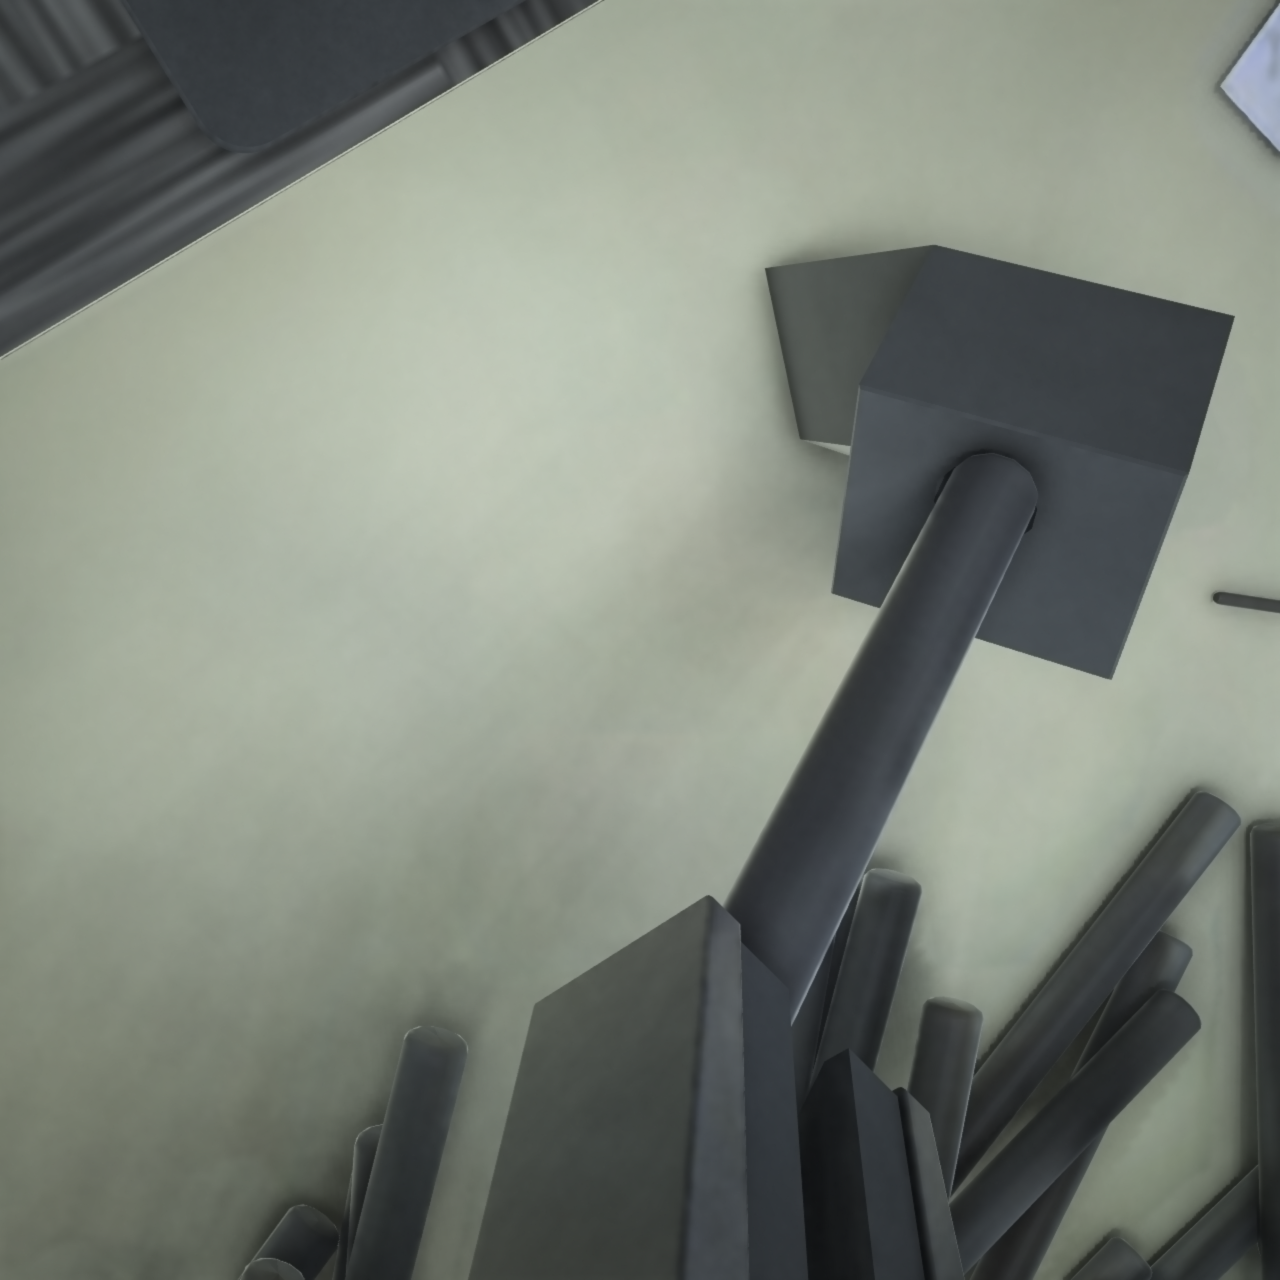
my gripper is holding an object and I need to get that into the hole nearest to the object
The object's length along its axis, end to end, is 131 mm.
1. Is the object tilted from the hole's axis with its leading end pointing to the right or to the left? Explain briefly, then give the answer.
Leading end at [998, 481]
50 mm back along its center line: [848, 781]
If it were straight, that would be at [874, 780]
The difference has a component of 23.9 px to the left
At about 9.61 px/mm, that's 23.9 / 9.61 = 2.5 mm
Its rear end leans asin(2.5 / 50) = 3° that way, so its leading end points to the right
=> right

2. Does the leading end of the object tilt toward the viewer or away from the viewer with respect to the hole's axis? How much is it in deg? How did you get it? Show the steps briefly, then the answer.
If it were straight, the object would be seen about 42° from end-on
It's seen about 44° from end-on
Its rear end leans 44 - 42 = 2° away from the viewer, so its leading end points toward the viewer
=> toward, 2°

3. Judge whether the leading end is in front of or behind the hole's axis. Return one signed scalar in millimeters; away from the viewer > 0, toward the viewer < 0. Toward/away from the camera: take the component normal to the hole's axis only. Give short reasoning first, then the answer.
Leading end at [998, 481], hole at [984, 504]
Gap along the axis ≈ 1.6 mm
Pushed straight in, it lands at [1001, 473]
Its miss has a component of 34.8 px toward the viewer
Scale that way ≈ 5.9 px/mm
Offset = 34.8 / 5.9 = 5.9 mm
=> -5.9
